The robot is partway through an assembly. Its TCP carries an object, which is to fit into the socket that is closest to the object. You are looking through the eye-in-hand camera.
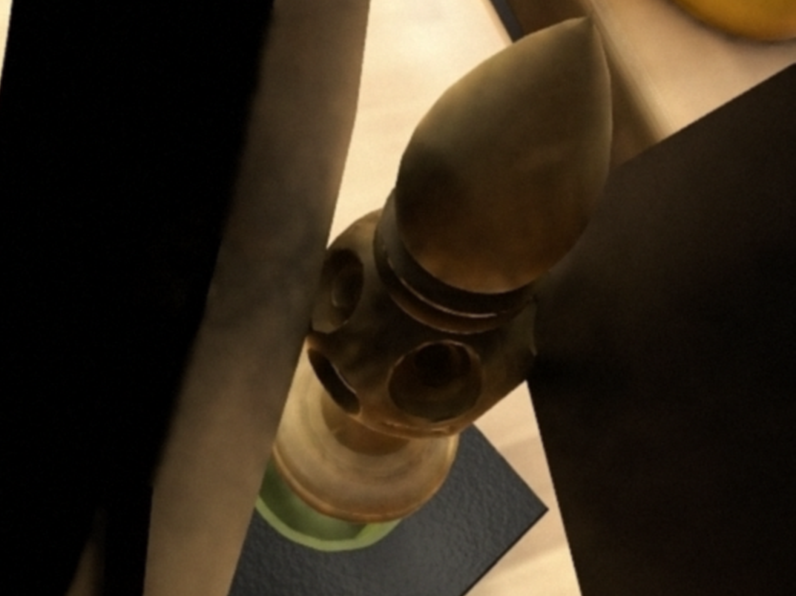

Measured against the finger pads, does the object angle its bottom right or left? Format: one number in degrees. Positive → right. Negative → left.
0
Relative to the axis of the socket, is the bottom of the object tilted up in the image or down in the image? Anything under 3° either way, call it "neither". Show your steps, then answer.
Bottom at [358, 428]
50 mm back along its center line: [428, 304]
If it were straight, that would be at [463, 316]
The difference has a component of 10.2 px up in the image
At about 9.02 px/mm, that's 10.2 / 9.02 = 1.1 mm
Its rear end leans asin(1.1 / 50) = 1° that way, so its bottom points down in the image
=> neither
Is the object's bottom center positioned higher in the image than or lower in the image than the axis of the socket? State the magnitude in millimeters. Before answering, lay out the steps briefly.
Bottom at [358, 428], socket at [330, 453]
Gap along the axis ≈ 26.8 mm
Pushed straight in, it lands at [328, 461]
Its miss has a component of 7.9 px down in the image
Scale that way ≈ 5.24 px/mm
Offset = 7.9 / 5.24 = 1.5 mm
=> Lower, 1.5 mm
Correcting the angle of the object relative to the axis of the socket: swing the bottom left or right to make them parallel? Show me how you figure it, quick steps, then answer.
Bottom at [358, 428]
50 mm back along its center line: [428, 304]
If it were straight, that would be at [463, 316]
The difference has a component of 33.8 px left
At about 9.35 px/mm, that's 33.8 / 9.35 = 3.6 mm
Its rear end leans asin(3.6 / 50) = 4° that way, so its bottom points right
=> Left
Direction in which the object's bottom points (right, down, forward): [-0.08, 0.43, 0.90]
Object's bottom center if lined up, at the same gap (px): [360, 419]
